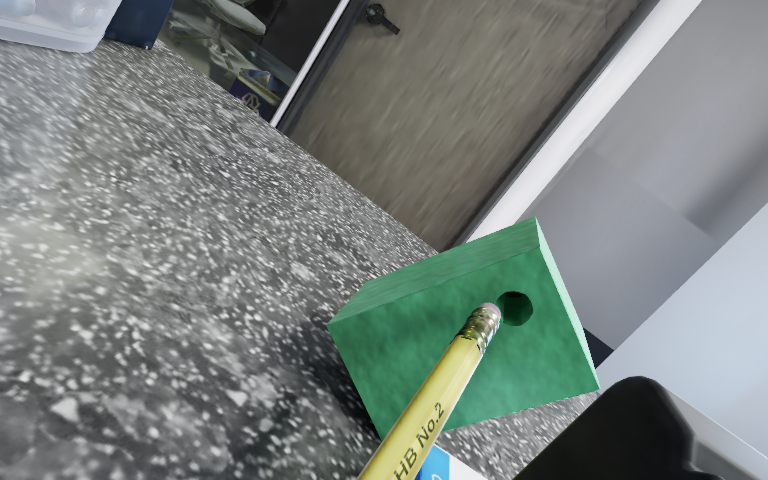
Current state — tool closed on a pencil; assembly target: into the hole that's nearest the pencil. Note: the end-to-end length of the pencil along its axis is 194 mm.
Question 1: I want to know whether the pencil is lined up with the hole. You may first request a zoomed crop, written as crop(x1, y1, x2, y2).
crop(410, 230, 560, 380)
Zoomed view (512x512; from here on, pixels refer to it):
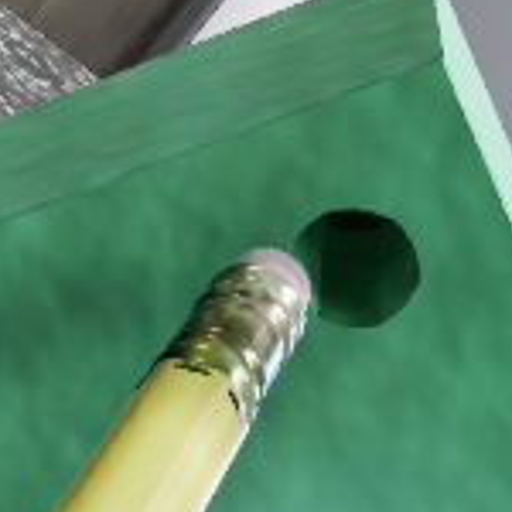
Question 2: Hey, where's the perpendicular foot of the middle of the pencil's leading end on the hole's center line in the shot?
(352, 289)
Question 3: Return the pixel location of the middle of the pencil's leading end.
(271, 282)
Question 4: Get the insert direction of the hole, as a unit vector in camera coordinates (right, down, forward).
[0.25, -0.23, 0.94]
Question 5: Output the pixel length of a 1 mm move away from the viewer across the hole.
12.4
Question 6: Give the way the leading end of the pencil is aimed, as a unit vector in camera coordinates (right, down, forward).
[0.44, -0.30, 0.85]
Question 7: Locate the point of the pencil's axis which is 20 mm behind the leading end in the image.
(190, 410)
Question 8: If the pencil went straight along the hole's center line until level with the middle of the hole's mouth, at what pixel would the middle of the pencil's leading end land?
(274, 262)
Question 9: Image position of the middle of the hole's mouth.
(352, 269)
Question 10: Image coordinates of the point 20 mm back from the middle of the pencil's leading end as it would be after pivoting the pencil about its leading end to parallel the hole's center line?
(254, 394)
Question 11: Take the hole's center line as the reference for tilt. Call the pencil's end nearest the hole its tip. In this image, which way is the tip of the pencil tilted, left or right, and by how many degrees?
Right, 11 degrees
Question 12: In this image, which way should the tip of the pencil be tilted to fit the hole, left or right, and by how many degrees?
Left, 11 degrees
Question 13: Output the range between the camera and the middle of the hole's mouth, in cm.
14.0 cm
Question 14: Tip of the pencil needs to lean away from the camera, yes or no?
Yes
